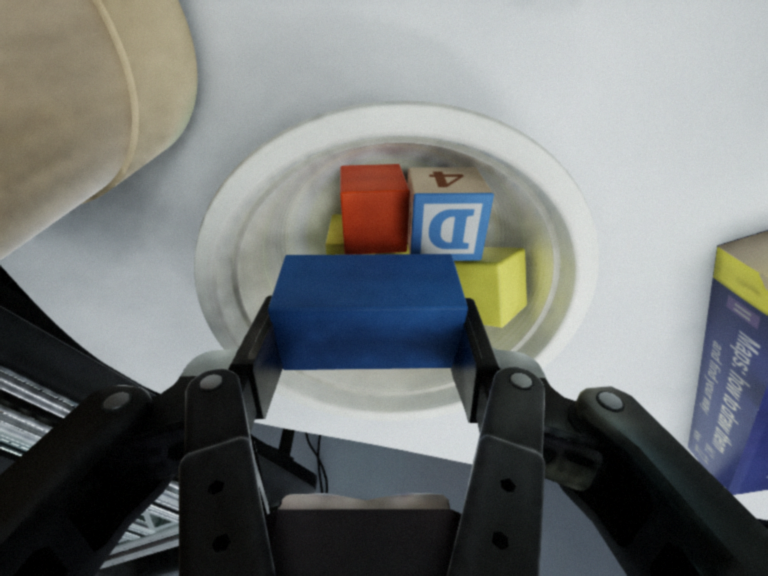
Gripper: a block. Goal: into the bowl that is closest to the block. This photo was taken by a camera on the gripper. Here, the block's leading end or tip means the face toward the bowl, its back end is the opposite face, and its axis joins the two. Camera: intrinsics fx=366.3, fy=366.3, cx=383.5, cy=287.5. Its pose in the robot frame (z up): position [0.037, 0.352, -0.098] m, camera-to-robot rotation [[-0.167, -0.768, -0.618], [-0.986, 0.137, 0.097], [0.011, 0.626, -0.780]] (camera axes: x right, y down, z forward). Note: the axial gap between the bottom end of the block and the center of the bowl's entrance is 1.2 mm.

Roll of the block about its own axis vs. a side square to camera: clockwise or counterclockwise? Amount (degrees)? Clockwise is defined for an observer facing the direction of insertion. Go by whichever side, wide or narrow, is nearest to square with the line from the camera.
counterclockwise, 1°
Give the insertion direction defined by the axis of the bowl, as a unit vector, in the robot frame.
[0.00, 0.00, -1.00]
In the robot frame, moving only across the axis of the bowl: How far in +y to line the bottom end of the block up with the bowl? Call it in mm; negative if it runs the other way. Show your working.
Move right ≈ 10.3 mm, along [-0.16, -0.99, 0.00]
Move away from the camera ≈ 16.6 mm, along [-0.99, 0.16, 0.00]
y: 10.3 × -0.99 + 16.6 × 0.16 = -7.5 mm
Final answer: -7.5
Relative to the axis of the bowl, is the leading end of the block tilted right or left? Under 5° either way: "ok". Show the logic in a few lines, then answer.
Leading end at (369, 284)
20 mm back along its center line: (369, 322)
If it were straight, that would be at (368, 322)
The difference has a component of 0.9 px right
At about 3.01 px/mm, that's 0.9 / 3.01 = 0.3 mm
Its back end leans asin(0.3 / 20) = 1° that way, so its leading end points left
Final answer: ok
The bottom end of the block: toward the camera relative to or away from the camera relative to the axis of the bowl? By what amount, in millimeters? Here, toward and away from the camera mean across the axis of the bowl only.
toward, 16.6 mm
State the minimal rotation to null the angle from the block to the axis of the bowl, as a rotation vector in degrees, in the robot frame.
[-1, 1, 0]
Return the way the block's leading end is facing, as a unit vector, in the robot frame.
[0.01, 0.01, -1.00]
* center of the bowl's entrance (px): (396, 314)
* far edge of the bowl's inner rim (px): (395, 412)
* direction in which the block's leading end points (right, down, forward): [-0.03, -0.63, 0.78]
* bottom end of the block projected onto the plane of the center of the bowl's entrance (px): (369, 282)
